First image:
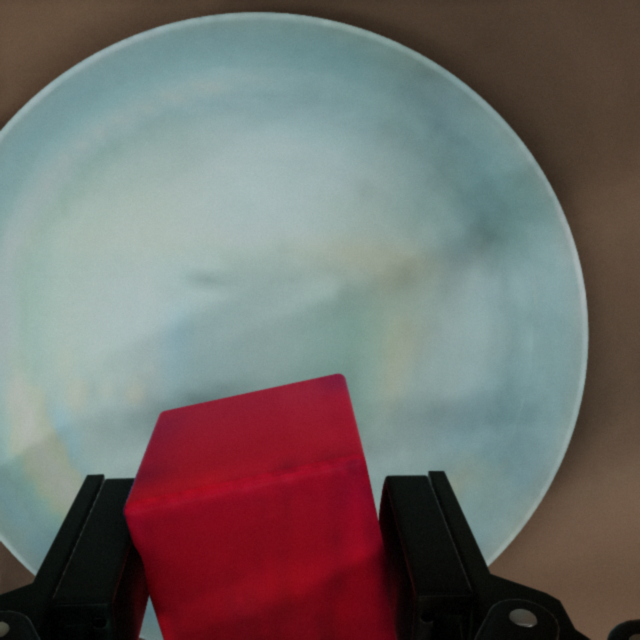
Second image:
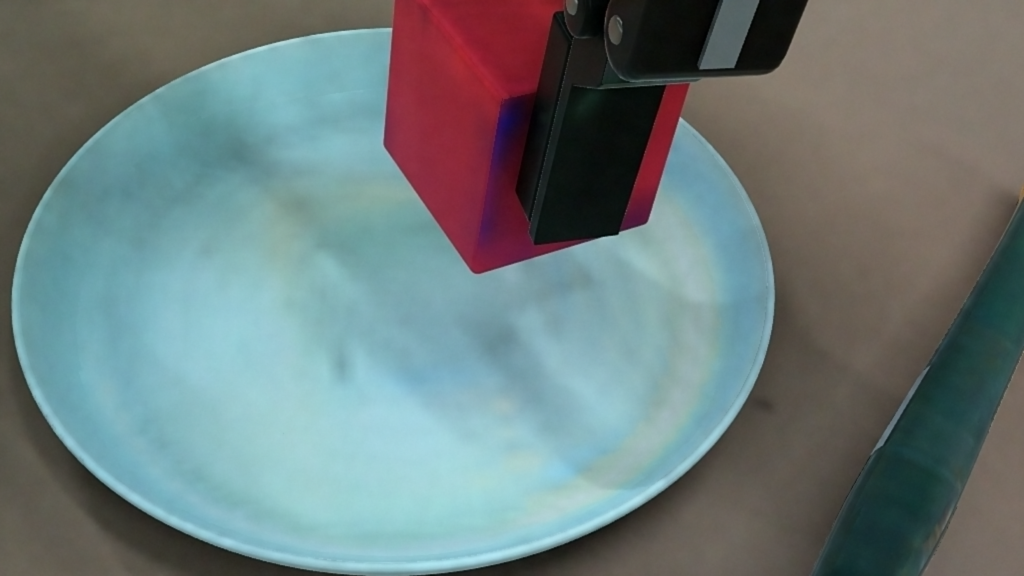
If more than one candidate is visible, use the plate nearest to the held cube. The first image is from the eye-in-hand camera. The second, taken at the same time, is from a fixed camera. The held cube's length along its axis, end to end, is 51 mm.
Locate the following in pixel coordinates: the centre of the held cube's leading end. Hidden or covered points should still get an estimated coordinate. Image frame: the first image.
(271, 473)
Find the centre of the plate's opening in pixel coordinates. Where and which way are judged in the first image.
(266, 361)
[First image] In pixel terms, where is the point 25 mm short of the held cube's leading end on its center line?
(270, 521)
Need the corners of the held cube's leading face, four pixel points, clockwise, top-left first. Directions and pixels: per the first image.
(158, 410), (343, 370), (378, 531), (204, 569)
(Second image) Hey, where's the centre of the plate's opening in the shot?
(402, 240)
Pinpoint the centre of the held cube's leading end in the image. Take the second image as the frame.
(513, 185)
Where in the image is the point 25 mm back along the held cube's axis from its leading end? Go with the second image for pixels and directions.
(528, 104)
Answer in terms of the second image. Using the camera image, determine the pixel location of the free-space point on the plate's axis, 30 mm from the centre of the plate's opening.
(400, 145)
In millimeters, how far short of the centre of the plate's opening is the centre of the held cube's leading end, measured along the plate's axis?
11.0 mm
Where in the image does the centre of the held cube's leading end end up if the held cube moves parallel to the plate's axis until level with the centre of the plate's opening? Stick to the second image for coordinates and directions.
(511, 218)
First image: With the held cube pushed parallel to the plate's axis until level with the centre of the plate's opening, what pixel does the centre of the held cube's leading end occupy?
(271, 458)
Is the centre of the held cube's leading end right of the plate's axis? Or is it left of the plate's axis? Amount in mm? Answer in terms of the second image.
26.9 mm right
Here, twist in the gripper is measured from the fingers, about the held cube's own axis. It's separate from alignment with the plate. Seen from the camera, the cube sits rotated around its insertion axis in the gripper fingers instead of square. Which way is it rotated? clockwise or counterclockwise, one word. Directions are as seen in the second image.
counterclockwise
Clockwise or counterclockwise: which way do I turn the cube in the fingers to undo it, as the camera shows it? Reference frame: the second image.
clockwise
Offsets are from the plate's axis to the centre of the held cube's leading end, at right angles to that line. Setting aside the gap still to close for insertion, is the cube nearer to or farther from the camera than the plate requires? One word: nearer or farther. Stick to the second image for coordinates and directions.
farther
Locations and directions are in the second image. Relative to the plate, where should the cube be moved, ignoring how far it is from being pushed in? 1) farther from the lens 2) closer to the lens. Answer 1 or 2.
2
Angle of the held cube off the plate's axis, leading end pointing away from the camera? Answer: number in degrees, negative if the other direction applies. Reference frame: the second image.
0
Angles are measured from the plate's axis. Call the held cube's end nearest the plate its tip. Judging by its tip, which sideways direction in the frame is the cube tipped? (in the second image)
Left
